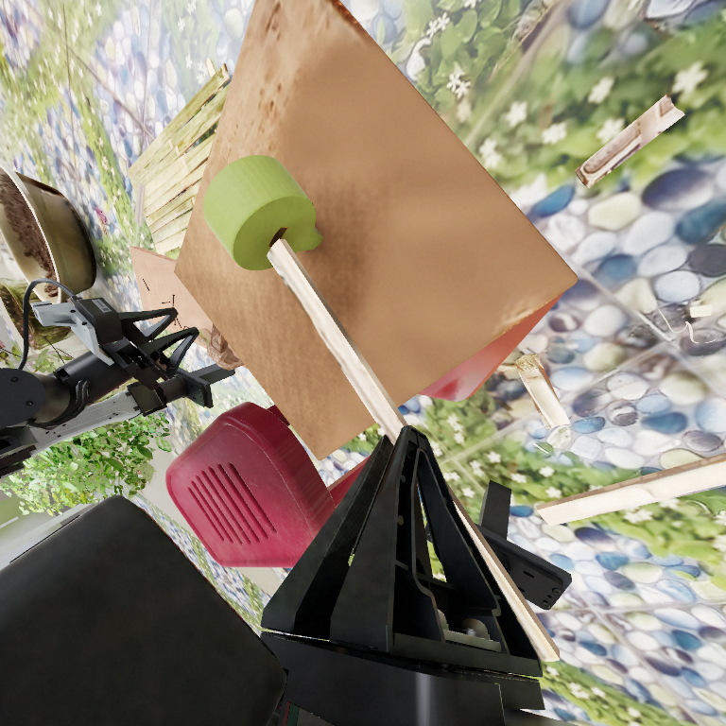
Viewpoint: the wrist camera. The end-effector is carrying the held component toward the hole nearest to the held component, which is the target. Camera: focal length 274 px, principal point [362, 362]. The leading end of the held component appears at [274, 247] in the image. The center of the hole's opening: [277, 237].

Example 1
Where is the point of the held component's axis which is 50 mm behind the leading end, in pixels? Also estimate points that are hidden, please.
[328, 328]
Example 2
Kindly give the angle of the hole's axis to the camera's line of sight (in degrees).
58°
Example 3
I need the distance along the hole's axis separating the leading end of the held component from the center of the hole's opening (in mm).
6 mm
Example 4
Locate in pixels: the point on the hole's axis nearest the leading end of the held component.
[283, 246]
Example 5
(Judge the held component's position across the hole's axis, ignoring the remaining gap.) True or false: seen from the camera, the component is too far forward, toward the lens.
True
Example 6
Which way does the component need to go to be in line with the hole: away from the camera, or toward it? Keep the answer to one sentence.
It needs to go away from the camera.
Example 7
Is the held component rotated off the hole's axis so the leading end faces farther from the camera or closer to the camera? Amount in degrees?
0°
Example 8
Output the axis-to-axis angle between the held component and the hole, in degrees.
3°
